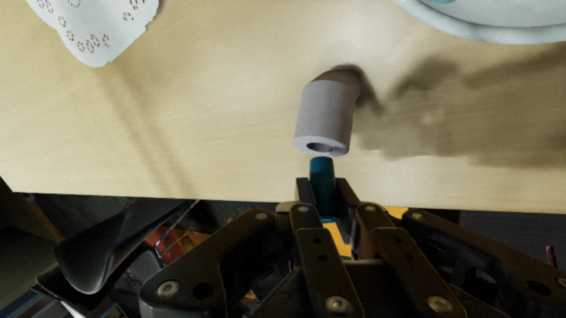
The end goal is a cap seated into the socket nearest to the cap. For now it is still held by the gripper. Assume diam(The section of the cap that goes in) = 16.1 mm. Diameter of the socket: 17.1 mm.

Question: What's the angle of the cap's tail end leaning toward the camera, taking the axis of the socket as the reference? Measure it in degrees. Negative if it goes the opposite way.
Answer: 8

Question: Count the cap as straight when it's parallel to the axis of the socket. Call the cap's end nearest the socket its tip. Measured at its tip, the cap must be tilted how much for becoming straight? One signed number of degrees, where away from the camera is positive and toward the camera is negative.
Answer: -8°

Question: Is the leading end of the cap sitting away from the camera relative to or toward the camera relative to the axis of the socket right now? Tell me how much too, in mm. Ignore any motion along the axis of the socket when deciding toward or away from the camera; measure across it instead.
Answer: Toward, 4 mm

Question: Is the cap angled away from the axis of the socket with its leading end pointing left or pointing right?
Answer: Left

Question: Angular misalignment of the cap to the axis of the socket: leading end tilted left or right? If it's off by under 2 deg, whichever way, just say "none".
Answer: Left
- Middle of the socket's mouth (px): (320, 147)
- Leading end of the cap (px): (321, 160)
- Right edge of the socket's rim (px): (334, 149)
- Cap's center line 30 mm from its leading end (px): (323, 210)
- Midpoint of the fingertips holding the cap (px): (319, 193)
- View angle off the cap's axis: 67 deg
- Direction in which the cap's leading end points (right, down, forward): [0.02, -0.92, 0.40]
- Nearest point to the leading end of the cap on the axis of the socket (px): (317, 161)
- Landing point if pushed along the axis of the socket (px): (323, 146)
